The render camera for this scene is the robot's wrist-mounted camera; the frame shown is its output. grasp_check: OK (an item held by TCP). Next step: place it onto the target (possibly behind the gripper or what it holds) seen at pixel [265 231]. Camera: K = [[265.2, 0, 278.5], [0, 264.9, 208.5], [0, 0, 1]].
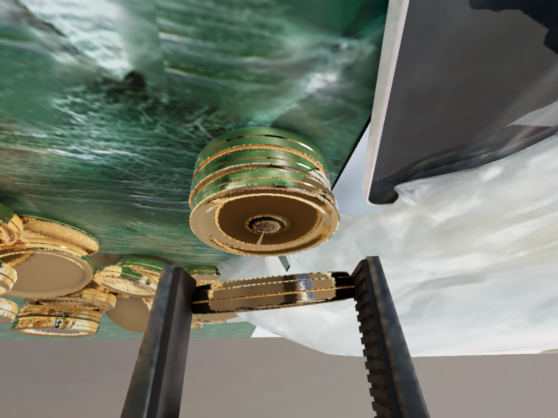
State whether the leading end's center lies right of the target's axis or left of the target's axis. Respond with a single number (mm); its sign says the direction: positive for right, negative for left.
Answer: +3.2
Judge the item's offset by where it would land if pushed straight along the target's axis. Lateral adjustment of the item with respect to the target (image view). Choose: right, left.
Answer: Left
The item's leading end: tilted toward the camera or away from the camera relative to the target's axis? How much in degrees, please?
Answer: Toward, 13.2 degrees
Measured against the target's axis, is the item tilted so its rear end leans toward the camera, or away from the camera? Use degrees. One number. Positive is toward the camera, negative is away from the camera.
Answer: -13.2
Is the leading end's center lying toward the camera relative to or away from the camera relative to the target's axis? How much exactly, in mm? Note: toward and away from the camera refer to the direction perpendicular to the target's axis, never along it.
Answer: Away, 6.6 mm
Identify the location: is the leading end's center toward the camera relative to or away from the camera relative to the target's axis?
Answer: Away
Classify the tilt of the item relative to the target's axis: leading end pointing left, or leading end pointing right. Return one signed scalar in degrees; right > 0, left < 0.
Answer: -4.3
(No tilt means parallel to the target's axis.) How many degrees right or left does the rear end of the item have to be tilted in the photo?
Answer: 4.3° left.
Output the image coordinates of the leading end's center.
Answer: (273, 280)
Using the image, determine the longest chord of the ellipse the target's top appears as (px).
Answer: 150 px
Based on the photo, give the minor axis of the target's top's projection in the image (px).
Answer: 70 px
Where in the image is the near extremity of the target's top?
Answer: (264, 187)
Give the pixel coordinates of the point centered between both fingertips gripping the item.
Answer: (271, 248)
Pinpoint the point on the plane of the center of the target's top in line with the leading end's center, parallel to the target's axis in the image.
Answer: (272, 236)
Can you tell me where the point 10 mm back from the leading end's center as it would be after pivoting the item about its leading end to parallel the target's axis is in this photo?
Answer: (273, 302)
